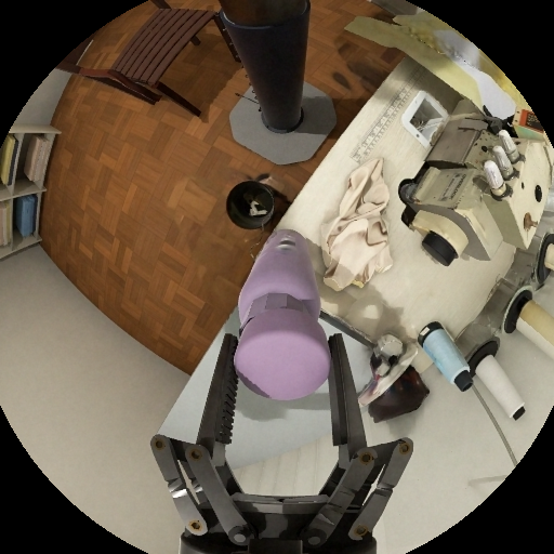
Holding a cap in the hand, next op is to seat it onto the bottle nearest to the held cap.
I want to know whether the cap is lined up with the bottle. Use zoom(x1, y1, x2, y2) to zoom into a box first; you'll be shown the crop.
zoom(160, 250, 350, 440)
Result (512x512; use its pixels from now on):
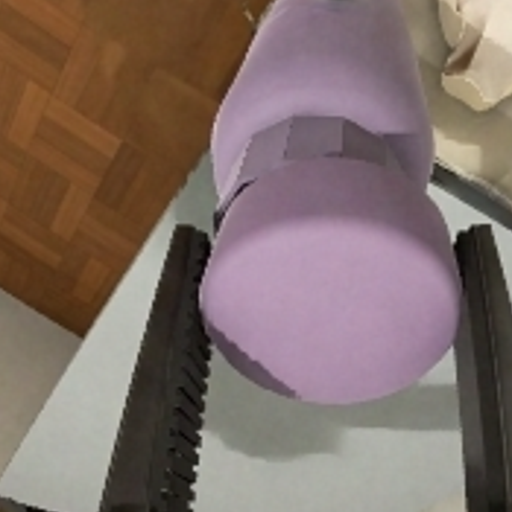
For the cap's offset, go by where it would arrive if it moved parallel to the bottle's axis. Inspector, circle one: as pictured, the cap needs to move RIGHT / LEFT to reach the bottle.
Left
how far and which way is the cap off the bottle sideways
5.8 mm right
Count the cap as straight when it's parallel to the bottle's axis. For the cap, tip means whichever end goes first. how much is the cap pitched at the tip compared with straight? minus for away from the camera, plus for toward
-2.2°
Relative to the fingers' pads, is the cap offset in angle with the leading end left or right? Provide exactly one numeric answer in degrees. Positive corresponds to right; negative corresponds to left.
0.7
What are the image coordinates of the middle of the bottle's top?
(311, 244)
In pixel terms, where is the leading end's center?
(334, 254)
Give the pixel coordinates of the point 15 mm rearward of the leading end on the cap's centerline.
(332, 295)
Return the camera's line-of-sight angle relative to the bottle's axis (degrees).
40.0
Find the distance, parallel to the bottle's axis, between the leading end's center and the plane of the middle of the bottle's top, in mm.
3.2 mm
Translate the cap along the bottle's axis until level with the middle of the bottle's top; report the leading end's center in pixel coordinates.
(334, 246)
